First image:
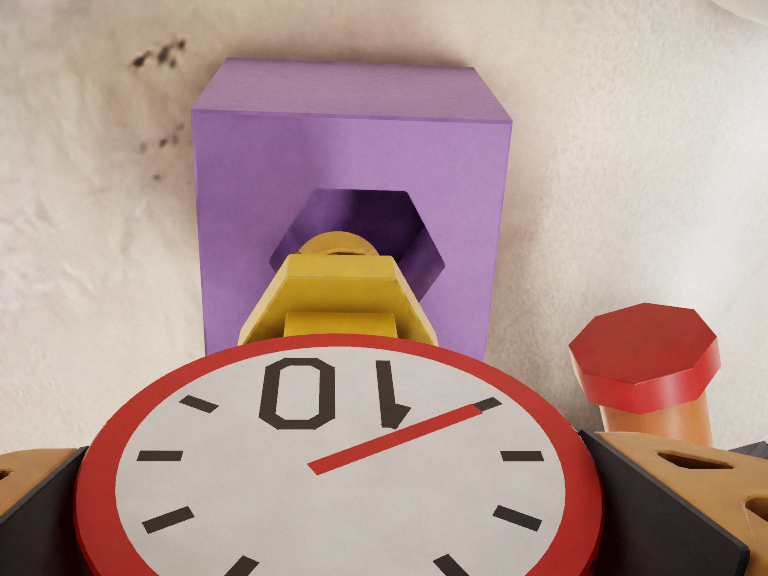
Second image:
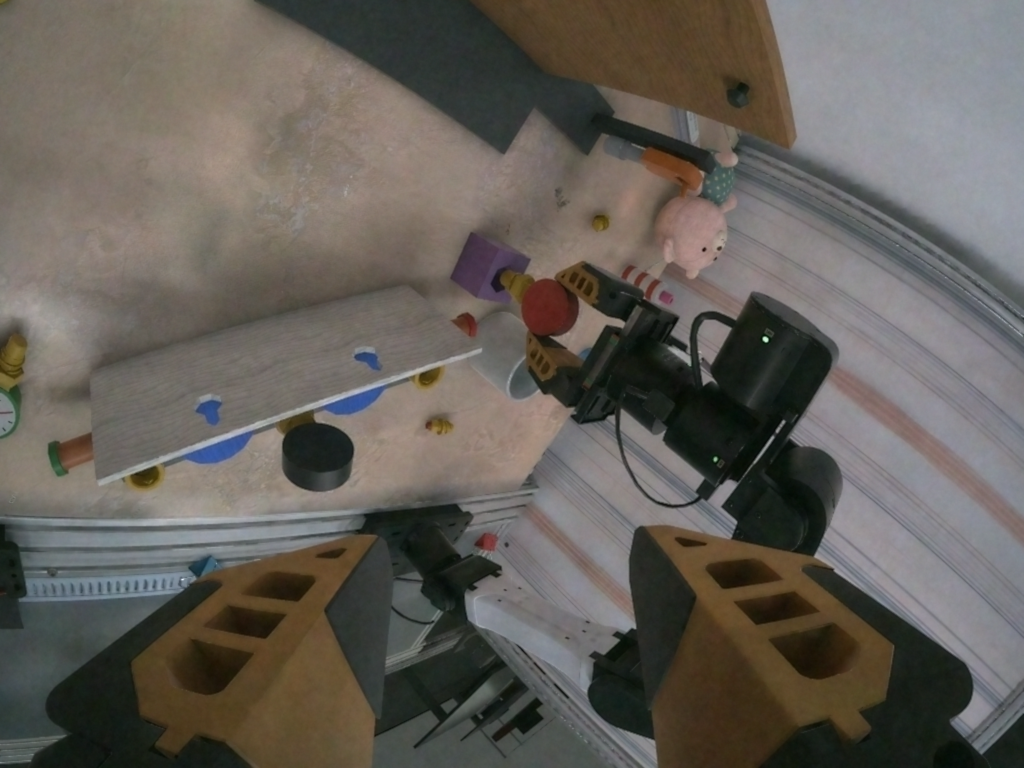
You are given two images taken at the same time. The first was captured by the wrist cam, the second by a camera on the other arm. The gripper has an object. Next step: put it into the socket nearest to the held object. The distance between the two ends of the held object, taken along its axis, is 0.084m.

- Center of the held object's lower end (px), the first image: (337, 268)
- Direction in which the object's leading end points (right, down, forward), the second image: [-0.64, -0.57, 0.51]
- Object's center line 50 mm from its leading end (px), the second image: (542, 302)
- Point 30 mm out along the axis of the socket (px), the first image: (361, 356)
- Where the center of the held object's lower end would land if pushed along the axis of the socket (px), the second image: (504, 275)
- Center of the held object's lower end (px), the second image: (505, 276)
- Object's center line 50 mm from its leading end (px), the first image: (341, 458)
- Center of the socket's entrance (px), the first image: (357, 263)
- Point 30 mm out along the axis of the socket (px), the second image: (524, 293)
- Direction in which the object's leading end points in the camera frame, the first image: [-0.06, -0.44, 0.90]
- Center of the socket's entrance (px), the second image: (502, 279)
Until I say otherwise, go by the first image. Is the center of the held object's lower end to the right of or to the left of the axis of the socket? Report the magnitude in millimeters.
Left, 3.3 mm
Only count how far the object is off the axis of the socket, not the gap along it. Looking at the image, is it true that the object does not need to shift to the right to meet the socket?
No
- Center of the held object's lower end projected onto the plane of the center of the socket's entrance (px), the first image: (337, 264)
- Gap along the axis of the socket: 1.8 mm
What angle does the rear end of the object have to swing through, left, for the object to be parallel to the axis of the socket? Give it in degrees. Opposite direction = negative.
+1
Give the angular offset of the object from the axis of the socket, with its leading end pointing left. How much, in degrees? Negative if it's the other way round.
+1
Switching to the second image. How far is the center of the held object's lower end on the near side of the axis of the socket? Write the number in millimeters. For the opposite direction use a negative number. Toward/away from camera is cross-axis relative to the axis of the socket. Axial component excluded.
+1.0
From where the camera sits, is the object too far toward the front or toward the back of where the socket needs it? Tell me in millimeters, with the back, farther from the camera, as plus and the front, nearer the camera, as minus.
-1.0 mm
